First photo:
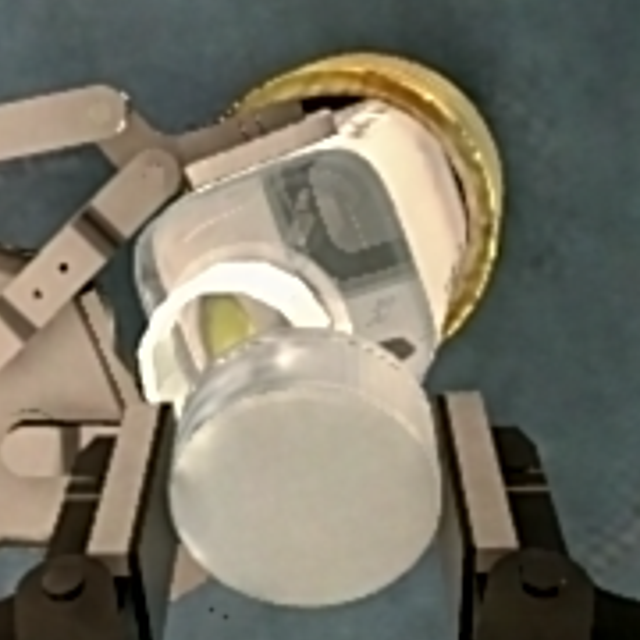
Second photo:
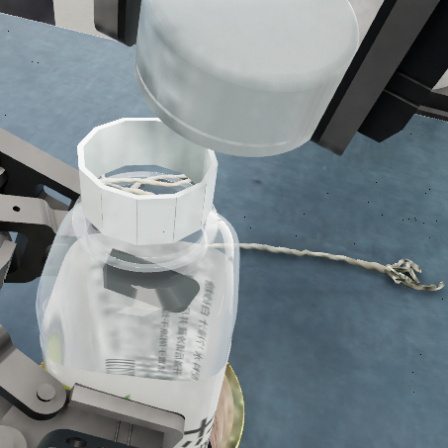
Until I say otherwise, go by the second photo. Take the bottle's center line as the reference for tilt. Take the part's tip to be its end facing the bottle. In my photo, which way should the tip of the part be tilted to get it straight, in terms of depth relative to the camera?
Toward the camera

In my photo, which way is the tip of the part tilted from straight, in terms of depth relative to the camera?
Away from the camera

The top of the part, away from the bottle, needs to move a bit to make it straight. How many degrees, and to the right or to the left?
5° to the left

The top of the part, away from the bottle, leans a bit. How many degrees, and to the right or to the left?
5° to the right

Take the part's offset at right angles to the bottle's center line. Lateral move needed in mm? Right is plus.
-17.6 mm

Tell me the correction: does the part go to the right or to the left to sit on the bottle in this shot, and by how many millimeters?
To the left, 17.6 millimeters

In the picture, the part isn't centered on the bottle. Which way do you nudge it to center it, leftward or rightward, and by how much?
Leftward, 17.6 mm

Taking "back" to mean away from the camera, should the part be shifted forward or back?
back

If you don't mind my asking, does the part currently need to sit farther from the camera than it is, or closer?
farther

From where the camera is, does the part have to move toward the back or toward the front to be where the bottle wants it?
back
